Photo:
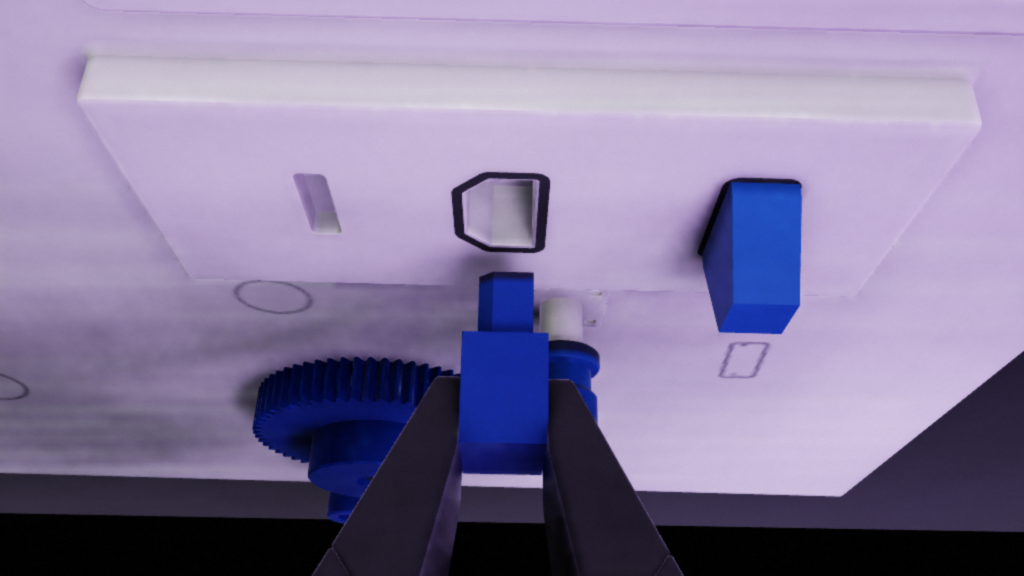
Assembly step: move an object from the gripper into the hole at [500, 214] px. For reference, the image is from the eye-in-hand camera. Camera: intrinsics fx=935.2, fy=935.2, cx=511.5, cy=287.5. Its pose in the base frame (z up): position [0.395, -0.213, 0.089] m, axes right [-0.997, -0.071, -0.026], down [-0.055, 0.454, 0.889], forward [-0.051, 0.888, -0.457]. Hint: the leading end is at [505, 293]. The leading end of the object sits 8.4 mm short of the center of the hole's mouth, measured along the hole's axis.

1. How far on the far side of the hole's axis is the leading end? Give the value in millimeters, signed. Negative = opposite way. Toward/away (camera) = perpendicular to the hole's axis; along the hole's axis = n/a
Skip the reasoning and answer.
9.5
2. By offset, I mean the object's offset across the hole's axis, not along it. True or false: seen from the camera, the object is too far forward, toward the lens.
False
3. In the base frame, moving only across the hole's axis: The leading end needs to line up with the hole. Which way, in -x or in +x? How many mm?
+x, 1.7 mm
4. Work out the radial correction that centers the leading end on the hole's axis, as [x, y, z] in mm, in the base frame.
[1.7, -9.5, 0.0]
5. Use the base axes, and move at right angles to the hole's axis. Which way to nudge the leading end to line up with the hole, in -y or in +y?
-y
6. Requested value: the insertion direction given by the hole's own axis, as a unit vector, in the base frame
[0.00, 0.00, -1.00]
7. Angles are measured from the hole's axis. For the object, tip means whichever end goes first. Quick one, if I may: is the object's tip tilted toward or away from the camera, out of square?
Toward
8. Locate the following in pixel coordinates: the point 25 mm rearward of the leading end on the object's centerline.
[502, 452]
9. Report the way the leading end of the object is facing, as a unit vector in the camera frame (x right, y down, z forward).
[0.02, -0.92, 0.38]
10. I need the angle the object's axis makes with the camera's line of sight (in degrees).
67.8 degrees
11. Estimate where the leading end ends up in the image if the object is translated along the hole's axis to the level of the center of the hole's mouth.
[507, 246]
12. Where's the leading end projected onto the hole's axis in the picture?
[498, 263]
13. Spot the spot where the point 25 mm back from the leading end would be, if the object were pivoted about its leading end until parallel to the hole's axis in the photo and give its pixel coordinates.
[500, 449]
